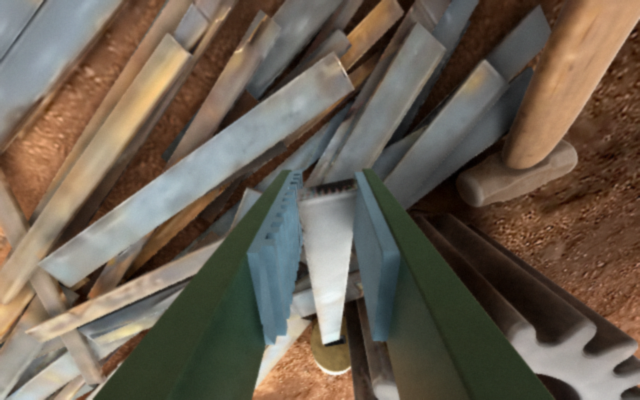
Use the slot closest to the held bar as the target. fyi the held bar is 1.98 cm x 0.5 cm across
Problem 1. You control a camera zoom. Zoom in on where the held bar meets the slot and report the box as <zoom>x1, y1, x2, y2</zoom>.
<zoom>280, 270, 380, 370</zoom>
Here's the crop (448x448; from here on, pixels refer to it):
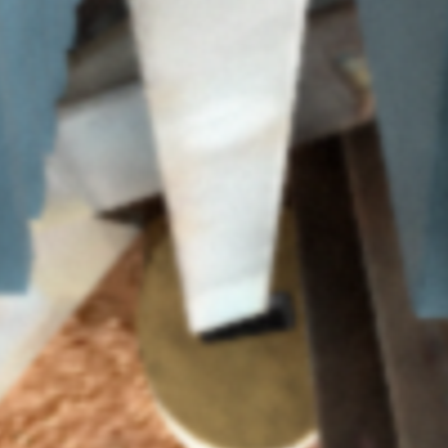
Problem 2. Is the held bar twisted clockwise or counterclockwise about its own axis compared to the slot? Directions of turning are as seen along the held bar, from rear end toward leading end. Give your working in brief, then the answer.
Across its leading end, its midline runs from x=188, y=322 to x=264, y=299
Matched to the slot, that would run from x=187, y=317 to x=265, y=304
So it's rolled about 7° counterclockwise
So: counterclockwise
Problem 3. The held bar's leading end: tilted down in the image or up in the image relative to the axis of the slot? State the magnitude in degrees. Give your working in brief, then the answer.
Leading end at x=226, y=311
50 mm back along its center line: x=225, y=266
If it were straight, that would be at x=229, y=260
The difference has a component of 5.9 px down in the image
At about 5.33 px/mm, that's 5.9 / 5.33 = 1.1 mm
Its rear end leans asin(1.1 / 50) = 1° that way, so its leading end points up in the image
So: up, 1°
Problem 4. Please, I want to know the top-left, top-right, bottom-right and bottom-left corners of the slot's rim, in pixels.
x=200, y=305, x=286, y=292, x=293, y=328, x=205, y=342
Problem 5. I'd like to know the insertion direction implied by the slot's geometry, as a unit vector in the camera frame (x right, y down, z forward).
[0.02, 0.68, 0.73]
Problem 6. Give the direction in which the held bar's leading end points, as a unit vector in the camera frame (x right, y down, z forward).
[0.04, 0.67, 0.74]
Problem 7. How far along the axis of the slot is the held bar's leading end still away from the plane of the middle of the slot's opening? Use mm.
Can't tell exactly when looking along the axis: probably 0 to 14 mm. A side view would help.
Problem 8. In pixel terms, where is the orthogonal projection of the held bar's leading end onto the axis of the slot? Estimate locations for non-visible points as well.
x=247, y=309
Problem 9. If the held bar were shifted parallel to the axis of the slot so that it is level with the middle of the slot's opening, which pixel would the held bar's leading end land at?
x=226, y=319
